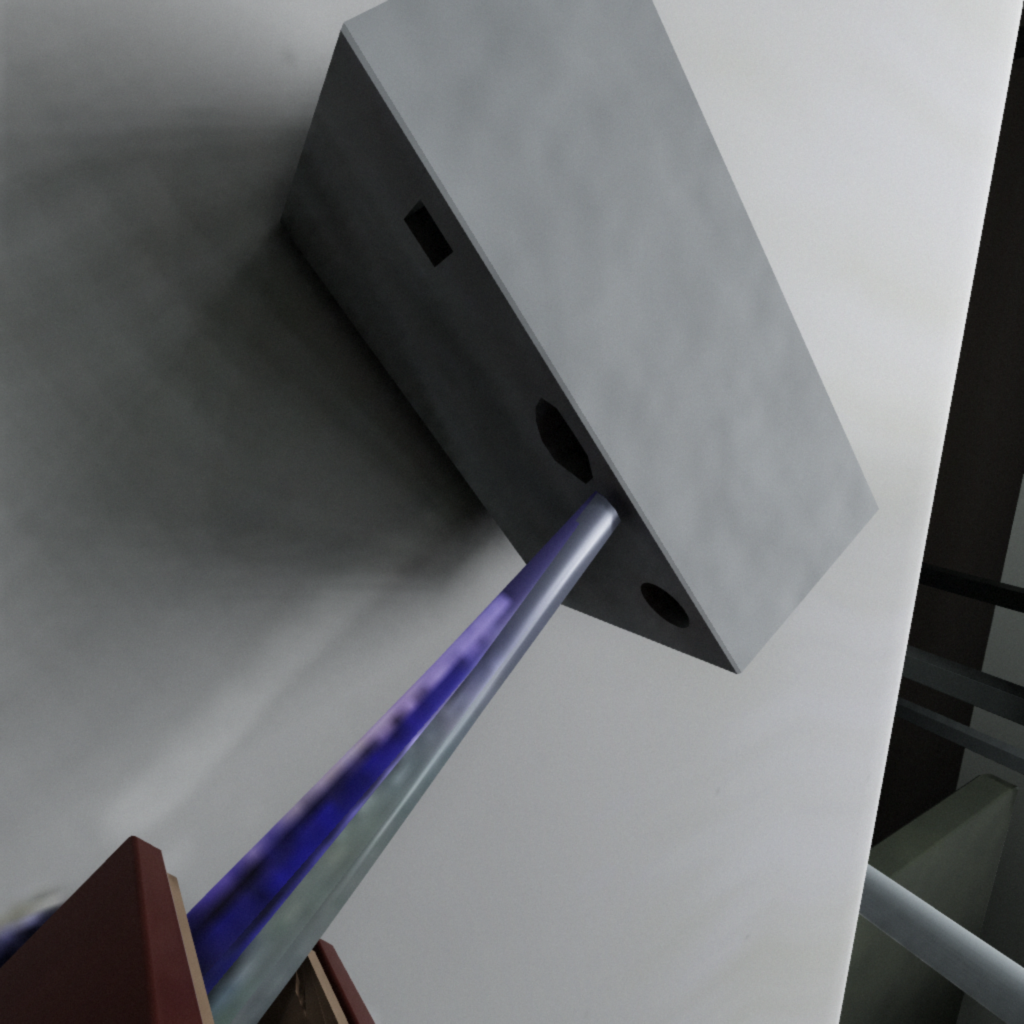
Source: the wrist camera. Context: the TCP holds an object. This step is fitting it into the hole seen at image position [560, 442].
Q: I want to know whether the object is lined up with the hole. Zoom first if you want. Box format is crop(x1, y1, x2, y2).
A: crop(420, 330, 840, 750)
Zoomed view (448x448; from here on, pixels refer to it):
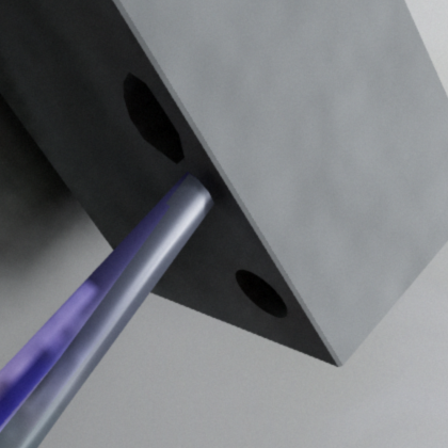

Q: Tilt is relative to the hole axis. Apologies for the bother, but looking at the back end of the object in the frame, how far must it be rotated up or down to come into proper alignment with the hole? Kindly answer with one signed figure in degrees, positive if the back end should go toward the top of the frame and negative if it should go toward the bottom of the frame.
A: +5°

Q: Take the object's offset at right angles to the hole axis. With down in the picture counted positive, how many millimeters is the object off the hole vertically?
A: 10.1 mm

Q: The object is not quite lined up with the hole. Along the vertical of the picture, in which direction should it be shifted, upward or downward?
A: Upward

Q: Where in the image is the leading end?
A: (200, 189)

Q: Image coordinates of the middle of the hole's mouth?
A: (149, 120)

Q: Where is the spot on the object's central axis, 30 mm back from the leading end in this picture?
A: (29, 389)

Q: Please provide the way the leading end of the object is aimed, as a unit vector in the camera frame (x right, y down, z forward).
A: [0.64, -0.70, 0.31]

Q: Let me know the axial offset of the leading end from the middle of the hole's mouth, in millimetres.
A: 1.2 mm

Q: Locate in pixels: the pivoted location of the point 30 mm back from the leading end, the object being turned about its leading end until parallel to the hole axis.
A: (9, 370)

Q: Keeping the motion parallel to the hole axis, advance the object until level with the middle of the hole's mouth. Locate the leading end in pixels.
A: (206, 183)
